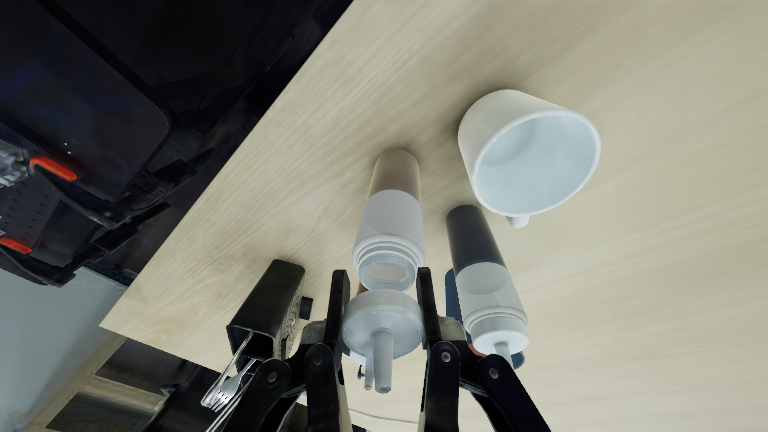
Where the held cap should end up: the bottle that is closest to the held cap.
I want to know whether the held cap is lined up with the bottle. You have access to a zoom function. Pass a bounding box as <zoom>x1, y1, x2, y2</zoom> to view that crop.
<zoom>230, 172, 490, 432</zoom>
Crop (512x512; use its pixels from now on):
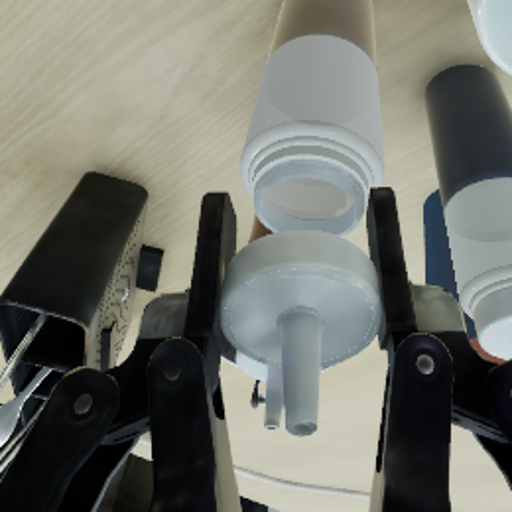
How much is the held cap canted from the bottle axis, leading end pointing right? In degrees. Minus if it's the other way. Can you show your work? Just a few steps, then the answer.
Leading end at (300, 285)
30 mm back along its center line: (301, 409)
If it were straight, that would be at (288, 420)
The difference has a component of 12.2 px right
At about 4.85 px/mm, that's 12.2 / 4.85 = 2.5 mm
Its rear end leans asin(2.5 / 30) = 5° that way, so its leading end points left
Answer: -5
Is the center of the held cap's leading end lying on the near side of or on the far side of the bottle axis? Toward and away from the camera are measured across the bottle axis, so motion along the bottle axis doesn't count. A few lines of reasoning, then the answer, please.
Leading end at (300, 285), bottle at (307, 210)
Gap along the axis ≈ 26.8 mm
Pushed straight on, it lands at (308, 202)
Its miss has a component of 8.4 px to the near side
Scale that way ≈ 2.06 px/mm
Offset = 8.4 / 2.06 = 4.1 mm
Answer: near side
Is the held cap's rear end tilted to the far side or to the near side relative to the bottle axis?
near side
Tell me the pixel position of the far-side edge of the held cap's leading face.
(297, 333)
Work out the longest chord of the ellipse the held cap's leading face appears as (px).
154
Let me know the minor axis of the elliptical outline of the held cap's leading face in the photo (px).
104
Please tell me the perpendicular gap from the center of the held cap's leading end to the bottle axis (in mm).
4.1
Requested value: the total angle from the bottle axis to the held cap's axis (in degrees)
11
